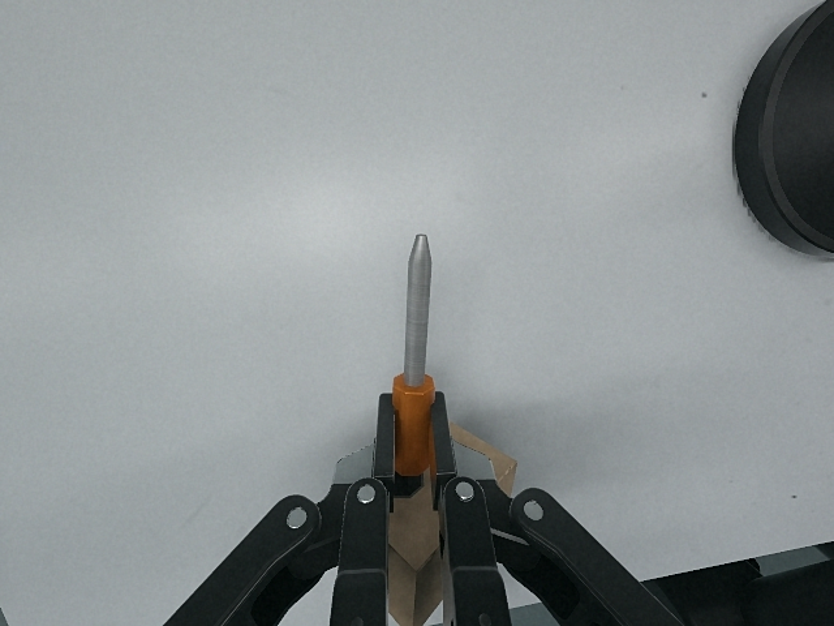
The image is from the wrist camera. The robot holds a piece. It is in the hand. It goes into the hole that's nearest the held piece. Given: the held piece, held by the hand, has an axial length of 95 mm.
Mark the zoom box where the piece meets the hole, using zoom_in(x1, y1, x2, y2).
zoom_in(280, 340, 520, 580)
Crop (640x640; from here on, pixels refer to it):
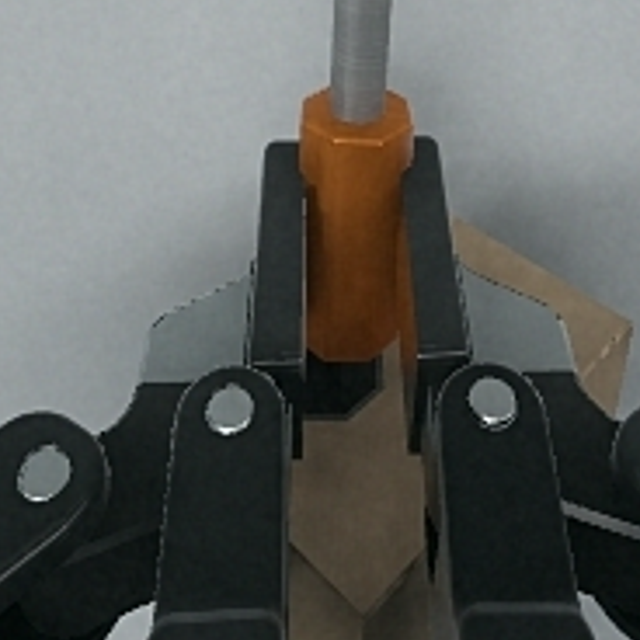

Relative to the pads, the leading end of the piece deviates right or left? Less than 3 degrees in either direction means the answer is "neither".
neither

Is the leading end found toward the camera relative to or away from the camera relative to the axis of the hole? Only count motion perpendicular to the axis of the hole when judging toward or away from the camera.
away

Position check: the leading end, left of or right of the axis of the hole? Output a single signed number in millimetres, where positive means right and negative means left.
3.6

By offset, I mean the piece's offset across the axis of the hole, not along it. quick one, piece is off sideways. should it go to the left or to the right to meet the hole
to the left

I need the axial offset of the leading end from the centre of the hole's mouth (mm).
4.9

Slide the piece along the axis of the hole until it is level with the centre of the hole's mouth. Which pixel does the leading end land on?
(344, 350)

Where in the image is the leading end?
(345, 326)

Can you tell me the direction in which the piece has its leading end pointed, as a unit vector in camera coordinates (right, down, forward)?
[-0.05, 0.93, 0.35]

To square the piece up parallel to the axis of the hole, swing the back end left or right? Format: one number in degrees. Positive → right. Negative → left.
0

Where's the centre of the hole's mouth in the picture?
(320, 367)

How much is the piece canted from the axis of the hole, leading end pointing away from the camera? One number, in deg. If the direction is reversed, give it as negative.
0
